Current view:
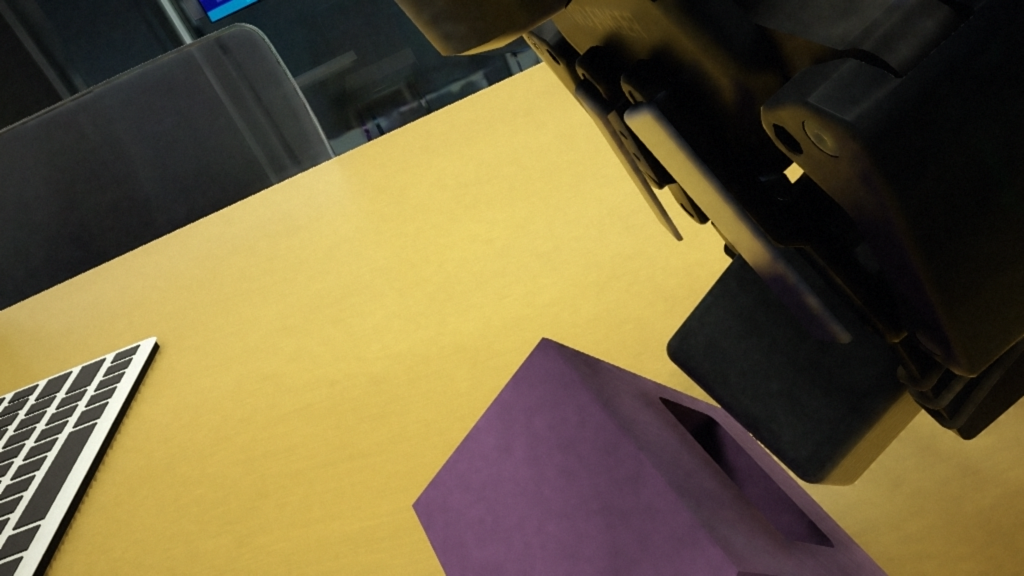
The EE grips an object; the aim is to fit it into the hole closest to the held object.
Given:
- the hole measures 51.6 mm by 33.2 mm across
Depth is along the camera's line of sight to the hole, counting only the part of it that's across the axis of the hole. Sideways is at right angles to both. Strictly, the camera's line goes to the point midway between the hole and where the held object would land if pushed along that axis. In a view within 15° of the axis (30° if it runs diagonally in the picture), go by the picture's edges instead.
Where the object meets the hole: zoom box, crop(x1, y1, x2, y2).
crop(500, 176, 900, 576)
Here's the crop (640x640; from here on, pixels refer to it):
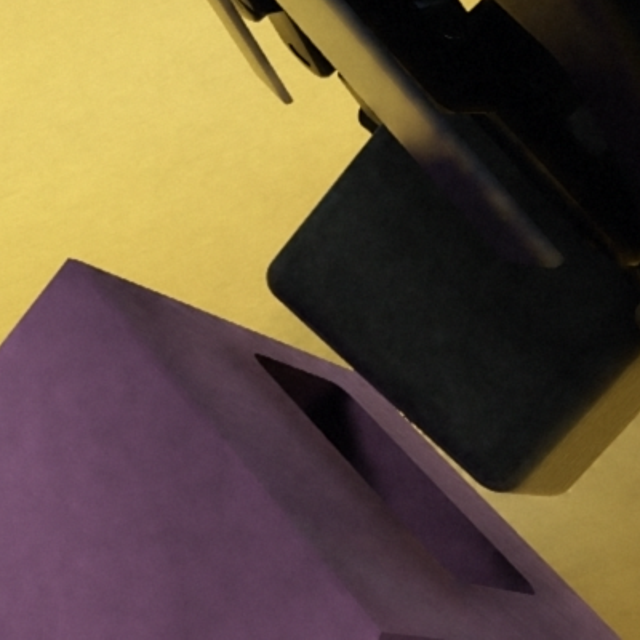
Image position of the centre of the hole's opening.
(389, 468)
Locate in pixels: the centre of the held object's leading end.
(398, 391)
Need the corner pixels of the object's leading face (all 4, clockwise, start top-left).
(253, 282), (331, 307), (548, 504), (486, 500)
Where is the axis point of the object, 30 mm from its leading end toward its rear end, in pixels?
(525, 243)
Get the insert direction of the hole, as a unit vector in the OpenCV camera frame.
[-0.58, 0.78, 0.23]
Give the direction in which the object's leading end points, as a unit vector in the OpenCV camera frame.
[-0.57, 0.79, 0.23]
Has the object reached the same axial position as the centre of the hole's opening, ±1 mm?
No
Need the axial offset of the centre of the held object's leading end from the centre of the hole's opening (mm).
13 mm
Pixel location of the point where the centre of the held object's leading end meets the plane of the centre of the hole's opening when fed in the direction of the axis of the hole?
(344, 452)
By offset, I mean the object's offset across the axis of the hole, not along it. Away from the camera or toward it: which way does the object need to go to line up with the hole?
away
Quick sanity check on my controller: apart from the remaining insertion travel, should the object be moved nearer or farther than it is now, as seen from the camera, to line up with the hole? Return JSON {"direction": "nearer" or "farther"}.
{"direction": "farther"}
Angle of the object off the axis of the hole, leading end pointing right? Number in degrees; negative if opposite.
1
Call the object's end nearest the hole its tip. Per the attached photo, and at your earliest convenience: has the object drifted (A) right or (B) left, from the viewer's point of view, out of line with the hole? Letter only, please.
B
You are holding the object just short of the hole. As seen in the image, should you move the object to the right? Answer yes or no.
Yes
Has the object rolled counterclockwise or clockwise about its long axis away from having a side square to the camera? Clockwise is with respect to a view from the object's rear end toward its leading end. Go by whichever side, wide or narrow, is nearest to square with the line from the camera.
Clockwise
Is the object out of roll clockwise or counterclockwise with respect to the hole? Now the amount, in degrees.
Counterclockwise, 8°
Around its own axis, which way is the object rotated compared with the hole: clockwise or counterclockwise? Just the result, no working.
Counterclockwise
